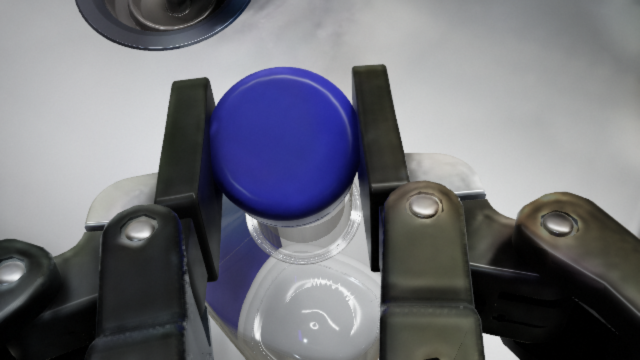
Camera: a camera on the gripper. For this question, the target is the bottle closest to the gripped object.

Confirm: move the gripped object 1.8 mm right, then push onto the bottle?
No. Tilt the gripped object's rear end 14 deg farther from the camera, pivoting on its leading end. Then make that move, and push it straight on.
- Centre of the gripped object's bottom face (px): (288, 160)
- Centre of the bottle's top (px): (299, 176)
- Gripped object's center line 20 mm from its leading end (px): (283, 141)
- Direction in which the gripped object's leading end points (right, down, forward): [0.00, 0.15, 0.99]
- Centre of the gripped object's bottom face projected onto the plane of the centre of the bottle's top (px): (291, 176)
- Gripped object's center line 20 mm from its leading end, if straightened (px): (280, 116)
